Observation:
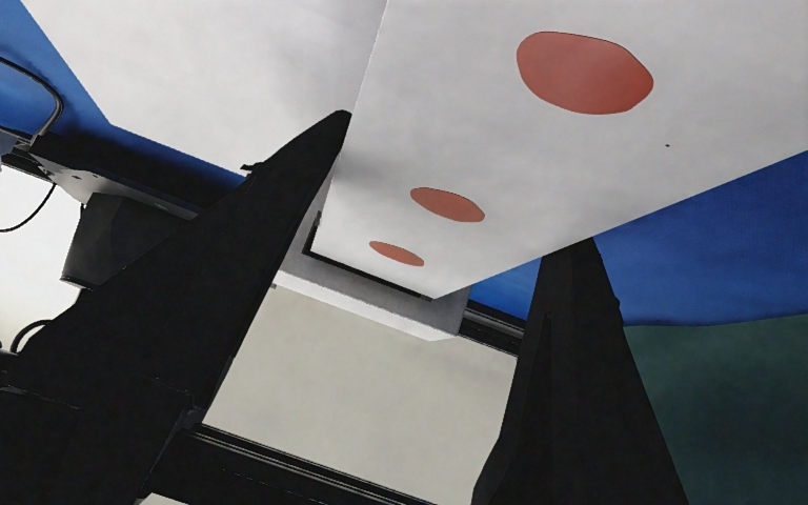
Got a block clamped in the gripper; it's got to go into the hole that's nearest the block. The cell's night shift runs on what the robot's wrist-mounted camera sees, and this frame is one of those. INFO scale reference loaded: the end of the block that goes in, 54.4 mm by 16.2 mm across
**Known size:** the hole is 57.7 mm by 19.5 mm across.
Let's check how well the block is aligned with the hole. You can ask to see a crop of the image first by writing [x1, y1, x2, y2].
[270, 0, 720, 450]
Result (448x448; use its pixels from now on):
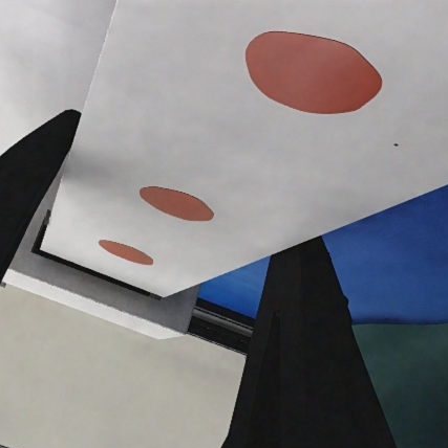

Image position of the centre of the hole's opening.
(104,255)

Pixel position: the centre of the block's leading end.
(109,255)

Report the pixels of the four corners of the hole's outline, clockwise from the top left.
(47,209), (174,258), (160,301), (30,251)

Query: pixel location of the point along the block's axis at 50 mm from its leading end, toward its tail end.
(135,229)

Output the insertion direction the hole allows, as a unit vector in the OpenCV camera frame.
[-0.21, 0.18, 0.96]

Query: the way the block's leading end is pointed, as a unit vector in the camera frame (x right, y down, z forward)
[-0.21, 0.18, 0.96]

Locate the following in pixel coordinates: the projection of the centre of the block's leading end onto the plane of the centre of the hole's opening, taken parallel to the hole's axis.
(107,258)

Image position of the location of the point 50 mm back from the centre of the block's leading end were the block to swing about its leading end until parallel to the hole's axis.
(135,229)

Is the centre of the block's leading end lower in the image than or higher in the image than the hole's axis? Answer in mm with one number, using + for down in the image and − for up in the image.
1.1

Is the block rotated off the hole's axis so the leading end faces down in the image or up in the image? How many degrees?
0°

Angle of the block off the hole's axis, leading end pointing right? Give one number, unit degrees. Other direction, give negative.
0
